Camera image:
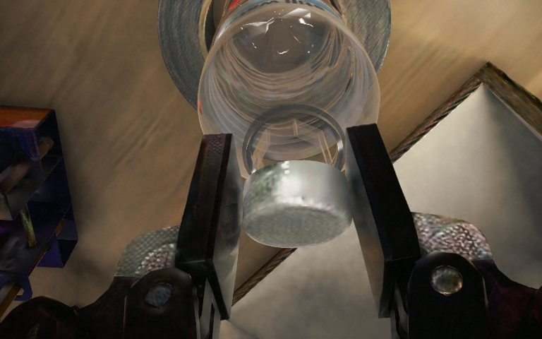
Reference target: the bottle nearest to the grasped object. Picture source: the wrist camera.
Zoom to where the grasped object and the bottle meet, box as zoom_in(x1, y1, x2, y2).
zoom_in(220, 120, 410, 310)
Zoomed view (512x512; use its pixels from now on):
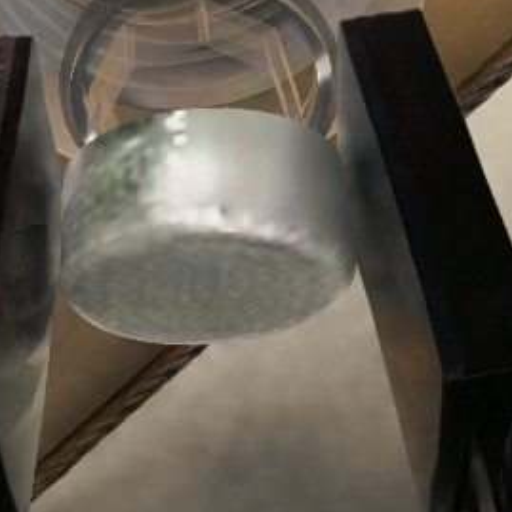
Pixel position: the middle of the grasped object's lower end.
[202, 183]
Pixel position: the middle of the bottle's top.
[196, 130]
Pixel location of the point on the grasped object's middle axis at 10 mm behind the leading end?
[210, 284]
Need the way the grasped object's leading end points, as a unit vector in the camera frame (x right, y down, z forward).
[-0.05, -0.86, 0.51]
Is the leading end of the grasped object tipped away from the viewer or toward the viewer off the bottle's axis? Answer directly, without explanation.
toward
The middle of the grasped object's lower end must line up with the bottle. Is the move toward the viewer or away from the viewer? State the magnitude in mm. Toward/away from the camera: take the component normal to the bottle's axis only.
toward, 0.2 mm
